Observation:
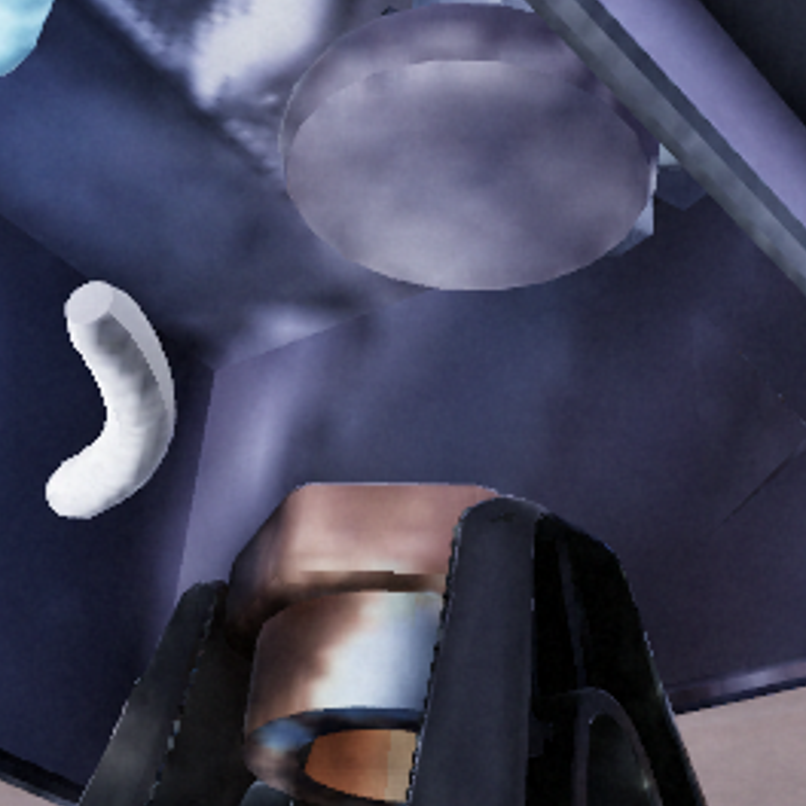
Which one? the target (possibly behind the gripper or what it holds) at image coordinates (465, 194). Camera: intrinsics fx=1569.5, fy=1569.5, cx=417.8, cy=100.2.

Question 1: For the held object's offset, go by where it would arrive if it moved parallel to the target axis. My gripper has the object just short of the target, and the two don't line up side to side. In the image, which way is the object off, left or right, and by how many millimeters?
Left, 2.5 mm
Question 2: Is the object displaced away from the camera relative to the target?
Yes
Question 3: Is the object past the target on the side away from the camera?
Yes
